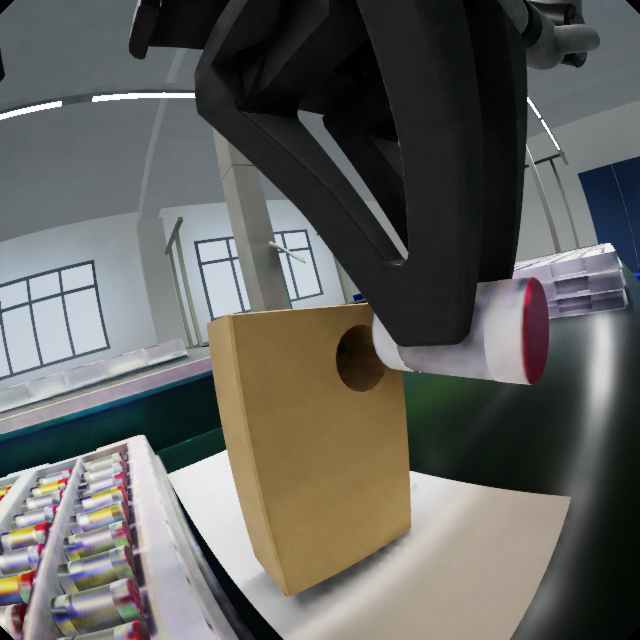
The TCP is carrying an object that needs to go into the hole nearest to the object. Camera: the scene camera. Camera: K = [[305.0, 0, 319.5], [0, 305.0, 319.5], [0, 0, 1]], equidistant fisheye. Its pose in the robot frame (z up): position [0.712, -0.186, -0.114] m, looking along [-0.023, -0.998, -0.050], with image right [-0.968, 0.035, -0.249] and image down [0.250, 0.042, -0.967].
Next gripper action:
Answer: Tilt the object's rear end 5° toward the top of the picture and 2° to the near side, pivoting on its leading end. Move the object 7.0 mm toward the bottom of the picture and 3.3 mm to the far side. Then push it straight in.
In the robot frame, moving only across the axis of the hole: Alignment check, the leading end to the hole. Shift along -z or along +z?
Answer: -z
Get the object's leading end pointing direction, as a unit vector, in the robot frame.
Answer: [0.54, -0.84, 0.09]
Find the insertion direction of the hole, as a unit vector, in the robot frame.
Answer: [0.52, -0.85, 0.00]
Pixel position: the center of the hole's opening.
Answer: (363, 358)
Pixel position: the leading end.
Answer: (398, 329)
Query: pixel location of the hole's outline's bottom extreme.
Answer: (364, 391)
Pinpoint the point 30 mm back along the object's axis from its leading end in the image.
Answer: (520, 330)
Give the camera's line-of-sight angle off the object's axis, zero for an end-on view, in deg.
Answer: 50°
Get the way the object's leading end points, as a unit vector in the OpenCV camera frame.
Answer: [-0.57, 0.01, 0.82]
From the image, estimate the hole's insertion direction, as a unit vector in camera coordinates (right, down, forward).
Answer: [-0.54, 0.10, 0.84]
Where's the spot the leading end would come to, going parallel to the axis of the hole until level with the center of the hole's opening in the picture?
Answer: (353, 334)
